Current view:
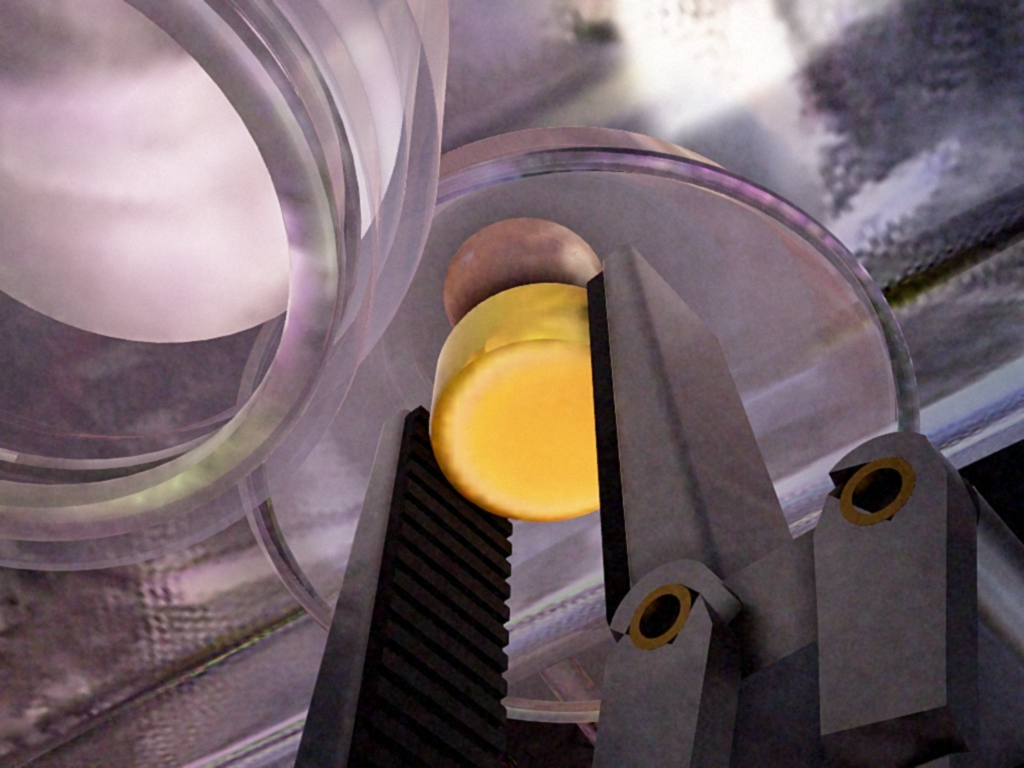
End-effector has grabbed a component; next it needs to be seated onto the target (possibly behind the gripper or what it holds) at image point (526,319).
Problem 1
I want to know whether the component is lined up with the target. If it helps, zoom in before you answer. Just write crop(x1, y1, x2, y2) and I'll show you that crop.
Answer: crop(380, 210, 710, 540)
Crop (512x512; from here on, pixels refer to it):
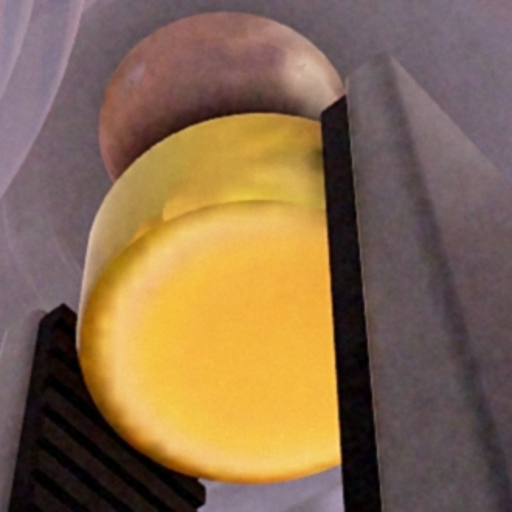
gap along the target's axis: 5.6 mm
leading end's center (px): (254, 258)
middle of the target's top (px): (227, 169)
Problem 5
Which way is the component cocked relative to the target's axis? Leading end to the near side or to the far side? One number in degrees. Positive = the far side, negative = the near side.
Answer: -6
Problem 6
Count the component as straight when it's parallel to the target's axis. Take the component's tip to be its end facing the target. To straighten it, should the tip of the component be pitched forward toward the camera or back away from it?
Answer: The tip should be pitched back away from the camera.
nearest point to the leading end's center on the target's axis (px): (228, 196)
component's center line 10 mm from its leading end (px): (258, 323)
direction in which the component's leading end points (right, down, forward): [-0.02, -0.58, 0.82]
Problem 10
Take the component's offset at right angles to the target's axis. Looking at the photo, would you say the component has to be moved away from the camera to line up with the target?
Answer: No
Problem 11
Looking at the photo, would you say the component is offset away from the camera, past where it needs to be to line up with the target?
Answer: Yes
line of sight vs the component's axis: 35 degrees
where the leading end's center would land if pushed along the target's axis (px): (252, 230)
